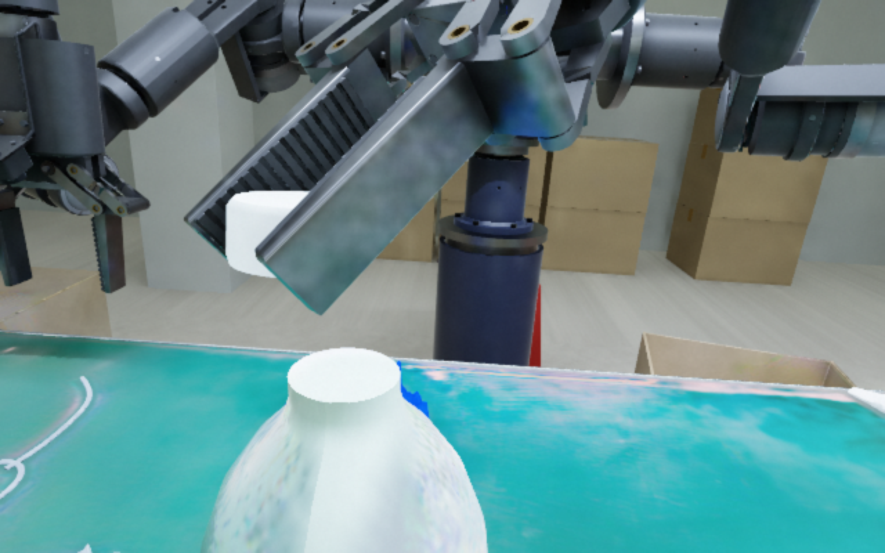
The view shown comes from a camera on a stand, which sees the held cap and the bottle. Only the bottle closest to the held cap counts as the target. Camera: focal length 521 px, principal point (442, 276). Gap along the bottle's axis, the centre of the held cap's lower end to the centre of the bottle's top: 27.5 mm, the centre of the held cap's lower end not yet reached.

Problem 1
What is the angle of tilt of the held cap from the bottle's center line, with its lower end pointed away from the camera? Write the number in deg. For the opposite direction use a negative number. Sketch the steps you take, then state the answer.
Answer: Lower end at (297, 260)
10 mm back along its center line: (297, 224)
If it were straight, that would be at (295, 225)
The difference has a component of 0.4 px further from the camera
At about 0.86 px/mm, that's 0.4 / 0.86 = 0.5 mm
Its back end leans asin(0.5 / 10) = 3° that way, so its lower end points nearer to the camera
Final answer: -3
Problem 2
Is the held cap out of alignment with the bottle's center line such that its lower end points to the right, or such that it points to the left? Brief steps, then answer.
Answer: Lower end at (297, 260)
10 mm back along its center line: (297, 224)
If it were straight, that would be at (295, 225)
The difference has a component of 1.2 px to the right
At about 3.85 px/mm, that's 1.2 / 3.85 = 0.3 mm
Its back end leans asin(0.3 / 10) = 2° that way, so its lower end points to the left
Final answer: left
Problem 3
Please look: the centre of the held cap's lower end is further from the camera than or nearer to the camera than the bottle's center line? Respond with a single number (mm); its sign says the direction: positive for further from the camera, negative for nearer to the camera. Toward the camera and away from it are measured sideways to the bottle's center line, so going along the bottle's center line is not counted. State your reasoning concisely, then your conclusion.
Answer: Lower end at (297, 260), bottle at (345, 372)
Gap along the axis ≈ 27.5 mm
Pushed straight on, it lands at (299, 350)
Its miss has a component of 24.2 px further from the camera
Scale that way ≈ 1.67 px/mm
Offset = 24.2 / 1.67 = 14.5 mm
Final answer: 14.5
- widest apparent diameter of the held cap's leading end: 135 px
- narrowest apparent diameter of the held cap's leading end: 33 px
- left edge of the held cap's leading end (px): (227, 259)
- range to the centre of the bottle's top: 14.6 cm
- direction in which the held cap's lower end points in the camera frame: [-0.08, 0.96, 0.27]
